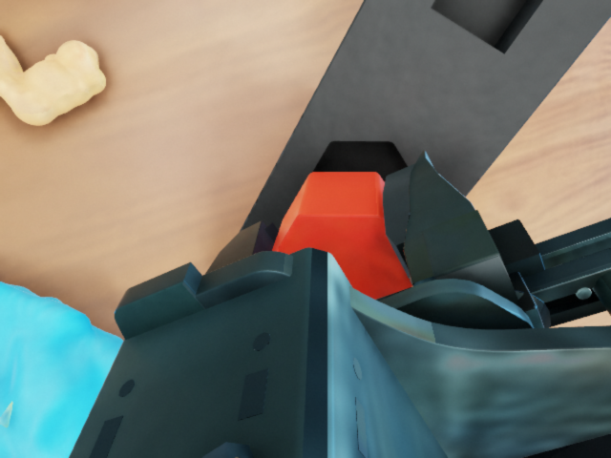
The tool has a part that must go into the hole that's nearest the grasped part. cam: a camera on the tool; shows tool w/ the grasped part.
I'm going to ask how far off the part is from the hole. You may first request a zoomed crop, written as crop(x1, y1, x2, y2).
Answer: crop(220, 100, 440, 320)
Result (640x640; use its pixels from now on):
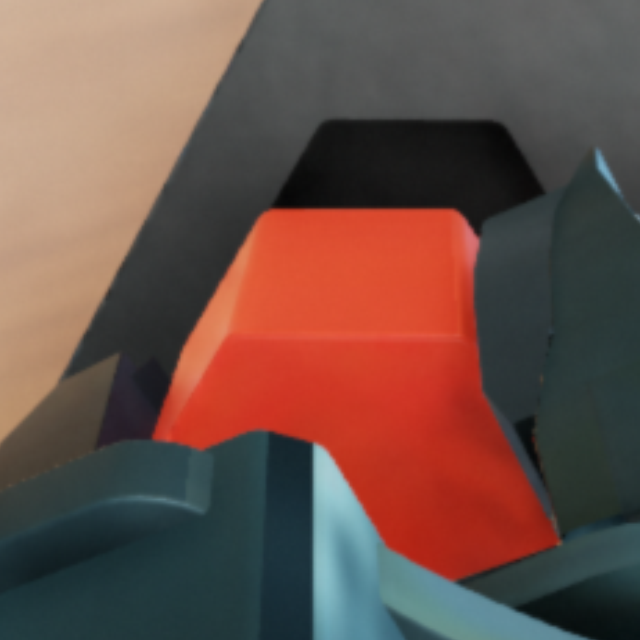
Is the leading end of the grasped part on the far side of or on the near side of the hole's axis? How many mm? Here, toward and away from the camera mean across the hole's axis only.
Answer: Far side, 3.2 mm
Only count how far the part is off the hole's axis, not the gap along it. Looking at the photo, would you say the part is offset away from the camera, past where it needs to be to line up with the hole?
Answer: Yes
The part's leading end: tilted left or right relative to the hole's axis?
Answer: Left
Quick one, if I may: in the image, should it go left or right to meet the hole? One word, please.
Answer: right
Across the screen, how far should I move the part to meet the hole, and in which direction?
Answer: 2.9 mm to the right
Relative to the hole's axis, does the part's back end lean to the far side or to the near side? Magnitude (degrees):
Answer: 0.0 degrees
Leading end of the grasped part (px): [364, 356]
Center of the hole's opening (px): [412, 263]
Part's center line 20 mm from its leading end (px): [355, 465]
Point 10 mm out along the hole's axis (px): [405, 301]
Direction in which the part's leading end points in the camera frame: [0.11, -0.46, 0.88]
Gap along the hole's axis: 17.2 mm
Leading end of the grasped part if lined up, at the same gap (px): [400, 332]
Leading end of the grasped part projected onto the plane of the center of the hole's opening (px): [379, 286]
